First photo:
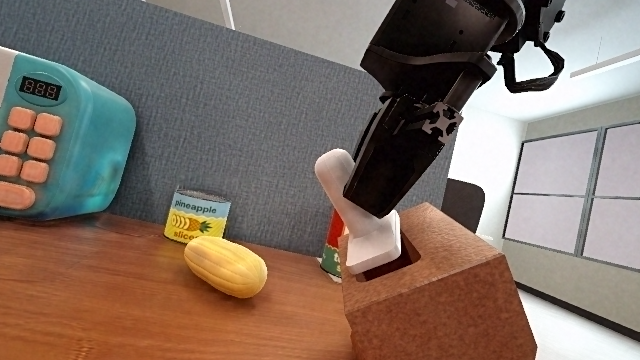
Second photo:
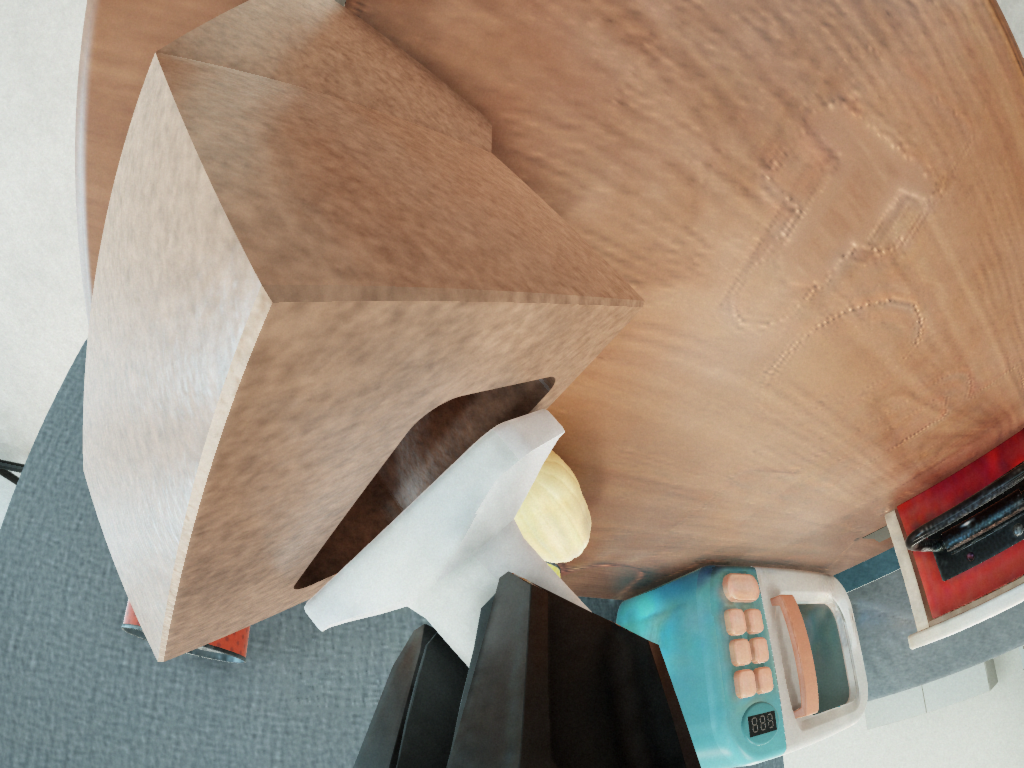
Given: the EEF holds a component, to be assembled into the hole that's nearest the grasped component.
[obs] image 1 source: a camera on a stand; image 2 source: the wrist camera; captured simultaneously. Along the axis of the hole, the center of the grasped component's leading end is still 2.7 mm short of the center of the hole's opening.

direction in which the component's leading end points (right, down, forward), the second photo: [-0.65, -0.74, 0.19]
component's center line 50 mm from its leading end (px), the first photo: (329, 159)
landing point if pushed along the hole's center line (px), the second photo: (410, 498)
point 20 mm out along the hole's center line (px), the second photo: (489, 599)
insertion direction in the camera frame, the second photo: [-0.60, -0.74, 0.30]
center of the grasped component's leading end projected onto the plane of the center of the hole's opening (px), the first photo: (379, 247)
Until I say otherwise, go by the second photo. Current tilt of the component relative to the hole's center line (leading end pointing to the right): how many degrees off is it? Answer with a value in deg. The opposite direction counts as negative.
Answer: -4.2
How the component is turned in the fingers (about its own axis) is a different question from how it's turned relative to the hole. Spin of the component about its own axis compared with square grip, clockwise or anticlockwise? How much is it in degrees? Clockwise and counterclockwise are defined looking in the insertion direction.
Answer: clockwise, 15.8 degrees
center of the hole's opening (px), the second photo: (413, 495)
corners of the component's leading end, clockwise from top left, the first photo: (361, 232), (399, 215), (402, 258), (349, 277)
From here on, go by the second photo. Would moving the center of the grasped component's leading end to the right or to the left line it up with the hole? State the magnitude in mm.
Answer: right, 0.8 mm
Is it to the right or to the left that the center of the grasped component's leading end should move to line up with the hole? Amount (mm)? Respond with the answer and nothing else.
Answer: right, 0.8 mm
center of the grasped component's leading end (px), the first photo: (377, 242)
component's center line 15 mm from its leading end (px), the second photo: (481, 585)
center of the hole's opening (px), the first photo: (379, 247)
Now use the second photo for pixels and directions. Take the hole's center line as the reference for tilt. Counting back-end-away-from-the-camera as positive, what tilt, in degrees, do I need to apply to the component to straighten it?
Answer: -5.4 degrees
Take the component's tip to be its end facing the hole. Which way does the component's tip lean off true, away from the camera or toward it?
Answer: Toward
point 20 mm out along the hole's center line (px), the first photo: (364, 213)
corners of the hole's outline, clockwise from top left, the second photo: (430, 402), (566, 373), (406, 541), (287, 595)
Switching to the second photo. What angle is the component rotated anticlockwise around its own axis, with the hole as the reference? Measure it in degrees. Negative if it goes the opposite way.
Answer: -14.2
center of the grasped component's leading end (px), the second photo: (419, 512)
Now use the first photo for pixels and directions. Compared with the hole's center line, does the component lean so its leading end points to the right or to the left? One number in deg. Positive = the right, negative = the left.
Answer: 6.8
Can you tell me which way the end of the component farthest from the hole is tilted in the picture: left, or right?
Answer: Left
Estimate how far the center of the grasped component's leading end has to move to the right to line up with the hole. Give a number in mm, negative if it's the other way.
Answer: -0.4
